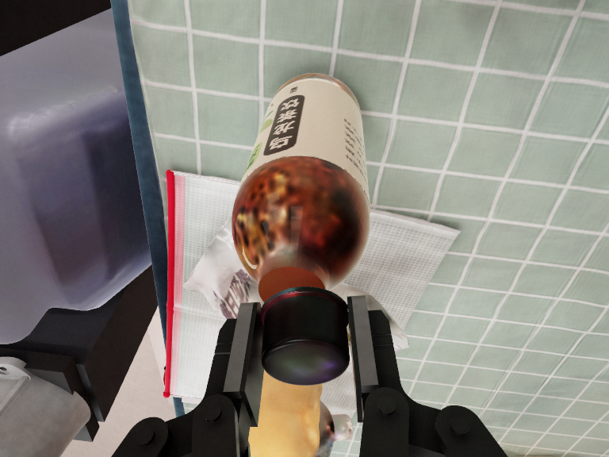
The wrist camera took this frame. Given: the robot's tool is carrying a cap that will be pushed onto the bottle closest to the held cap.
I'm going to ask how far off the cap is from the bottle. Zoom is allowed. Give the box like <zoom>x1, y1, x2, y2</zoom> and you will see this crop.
<zoom>220, 220, 390, 390</zoom>
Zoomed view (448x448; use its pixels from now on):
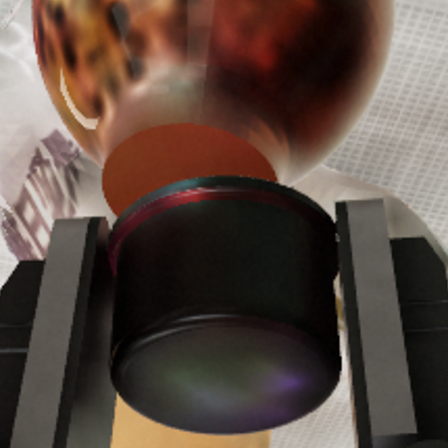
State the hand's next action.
Tilt the cap's back end 5° to the left and 4° toward the viewer, pivoting on its leading end. Shift the cap 5.9 mm to the left and 3.6 mm toward the viewer. Then slide it straight on.
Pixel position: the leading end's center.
[224, 249]
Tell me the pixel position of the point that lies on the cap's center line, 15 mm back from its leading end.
[225, 342]
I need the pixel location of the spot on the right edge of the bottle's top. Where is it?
[279, 199]
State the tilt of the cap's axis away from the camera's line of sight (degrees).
54
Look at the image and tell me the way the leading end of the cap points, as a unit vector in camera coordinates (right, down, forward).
[-0.01, -0.67, 0.74]
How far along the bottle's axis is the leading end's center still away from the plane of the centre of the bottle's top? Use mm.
7.6 mm
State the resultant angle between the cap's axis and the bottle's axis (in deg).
7
